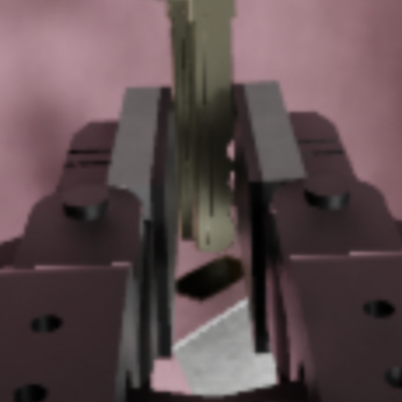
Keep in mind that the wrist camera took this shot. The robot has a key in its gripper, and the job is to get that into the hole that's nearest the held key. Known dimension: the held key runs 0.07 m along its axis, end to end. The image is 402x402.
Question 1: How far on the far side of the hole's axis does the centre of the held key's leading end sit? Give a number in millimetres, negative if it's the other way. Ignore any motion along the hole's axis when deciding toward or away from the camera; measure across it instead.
1.5
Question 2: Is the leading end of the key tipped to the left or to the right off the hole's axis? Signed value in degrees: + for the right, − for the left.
-20
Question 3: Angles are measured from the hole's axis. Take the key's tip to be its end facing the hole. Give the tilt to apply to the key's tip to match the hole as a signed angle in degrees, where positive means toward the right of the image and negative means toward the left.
+20°
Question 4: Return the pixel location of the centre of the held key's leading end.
(205, 245)
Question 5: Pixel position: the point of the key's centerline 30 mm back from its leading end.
(200, 57)
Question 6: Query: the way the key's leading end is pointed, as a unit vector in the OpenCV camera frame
[0.02, 0.97, 0.23]
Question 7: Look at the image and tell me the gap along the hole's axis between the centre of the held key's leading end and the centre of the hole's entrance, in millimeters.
4.3 mm
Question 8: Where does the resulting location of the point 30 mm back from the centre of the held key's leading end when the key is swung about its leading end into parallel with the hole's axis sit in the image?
(129, 72)
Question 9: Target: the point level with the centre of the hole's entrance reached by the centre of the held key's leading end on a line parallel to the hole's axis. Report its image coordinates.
(215, 269)
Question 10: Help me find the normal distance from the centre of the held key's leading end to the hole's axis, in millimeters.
1.9 mm
